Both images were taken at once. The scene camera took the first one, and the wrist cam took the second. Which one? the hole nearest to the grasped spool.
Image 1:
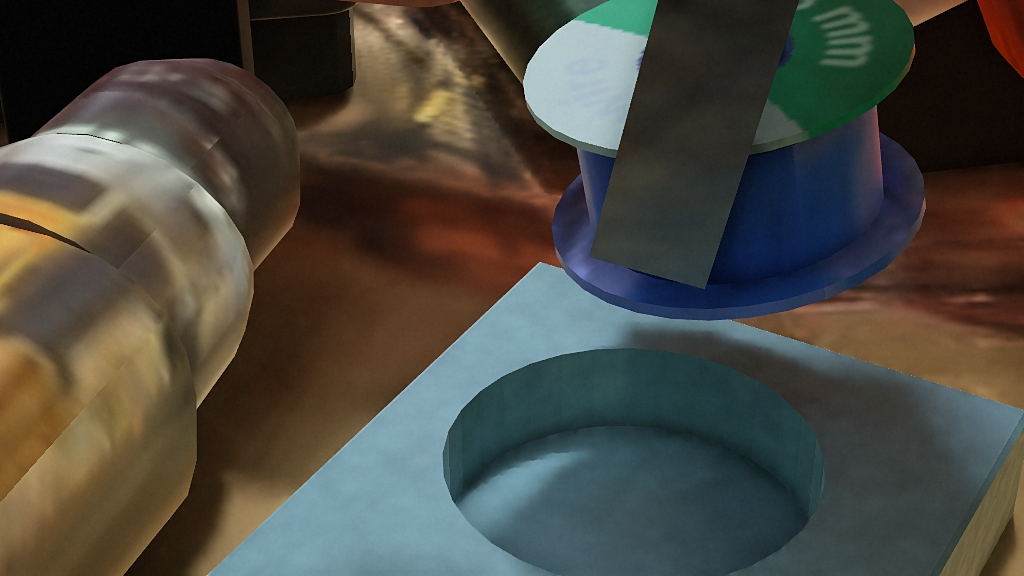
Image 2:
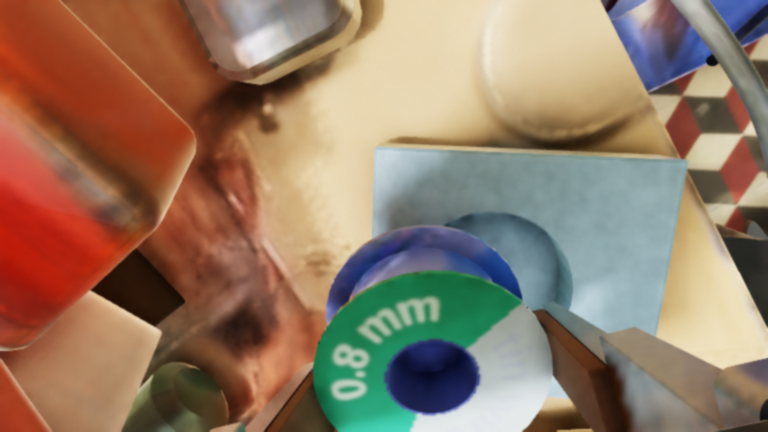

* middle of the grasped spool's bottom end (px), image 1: (736, 213)
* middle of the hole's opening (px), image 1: (632, 457)
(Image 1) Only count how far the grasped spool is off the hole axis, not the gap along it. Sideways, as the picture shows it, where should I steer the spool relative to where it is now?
Further left
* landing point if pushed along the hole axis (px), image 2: (424, 275)
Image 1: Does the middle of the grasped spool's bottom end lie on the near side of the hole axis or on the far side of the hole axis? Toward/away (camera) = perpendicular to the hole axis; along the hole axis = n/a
far side
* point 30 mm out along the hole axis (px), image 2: (501, 329)
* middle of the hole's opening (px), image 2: (488, 291)
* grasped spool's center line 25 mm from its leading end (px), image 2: (431, 372)
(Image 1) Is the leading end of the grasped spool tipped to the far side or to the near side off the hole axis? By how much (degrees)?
far side, 1.2 degrees
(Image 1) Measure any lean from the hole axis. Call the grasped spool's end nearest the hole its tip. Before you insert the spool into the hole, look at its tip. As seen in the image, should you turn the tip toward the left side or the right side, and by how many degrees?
The left side, 10.0 degrees
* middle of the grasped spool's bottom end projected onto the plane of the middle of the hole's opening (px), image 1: (723, 388)
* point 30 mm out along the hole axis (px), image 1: (639, 294)
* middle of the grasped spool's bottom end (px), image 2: (423, 313)
